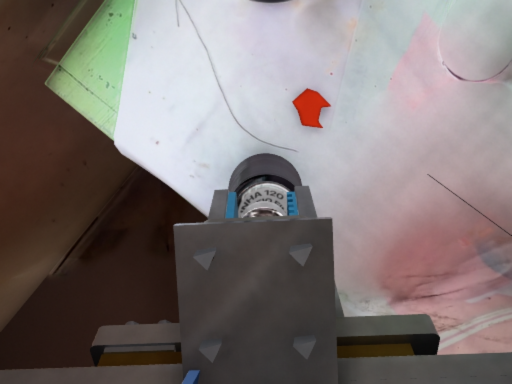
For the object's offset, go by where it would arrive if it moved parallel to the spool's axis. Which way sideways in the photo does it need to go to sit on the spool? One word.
right
